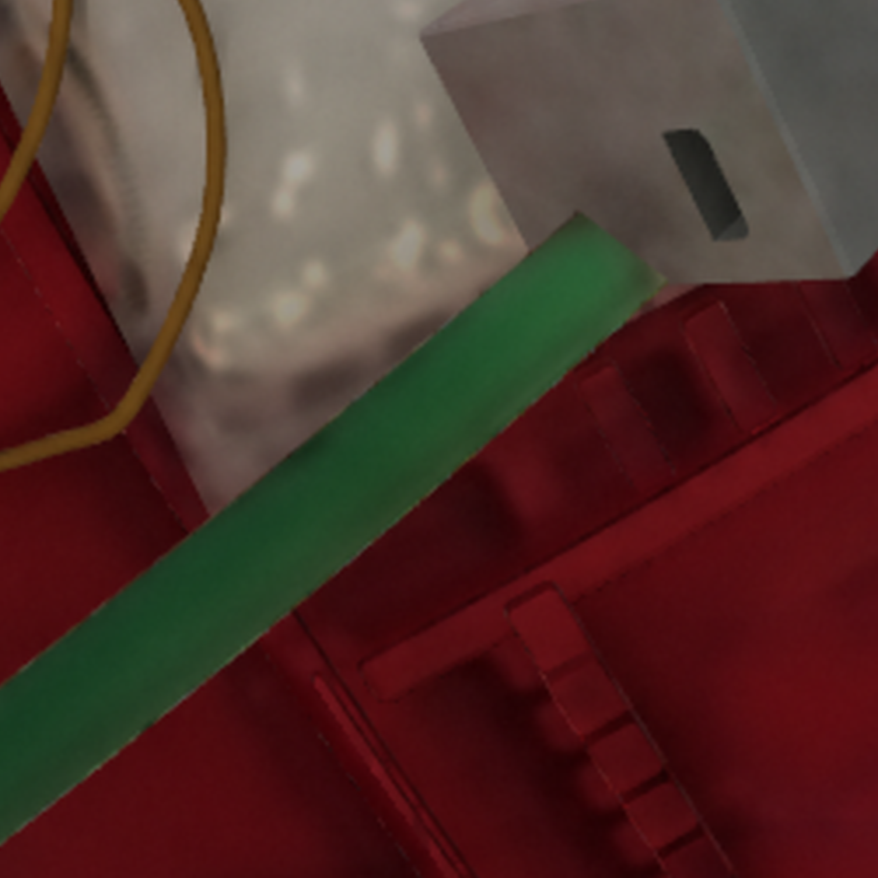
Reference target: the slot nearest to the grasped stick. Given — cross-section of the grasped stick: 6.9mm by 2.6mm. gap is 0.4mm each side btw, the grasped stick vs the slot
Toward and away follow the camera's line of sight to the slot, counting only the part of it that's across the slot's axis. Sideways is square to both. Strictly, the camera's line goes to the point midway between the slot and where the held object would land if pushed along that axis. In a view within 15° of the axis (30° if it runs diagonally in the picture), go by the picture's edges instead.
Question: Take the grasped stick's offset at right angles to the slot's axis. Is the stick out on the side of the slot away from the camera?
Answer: Yes

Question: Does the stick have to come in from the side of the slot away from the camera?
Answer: Yes

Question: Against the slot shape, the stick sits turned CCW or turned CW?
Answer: CCW

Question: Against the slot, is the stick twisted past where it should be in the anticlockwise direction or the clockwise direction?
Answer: anticlockwise
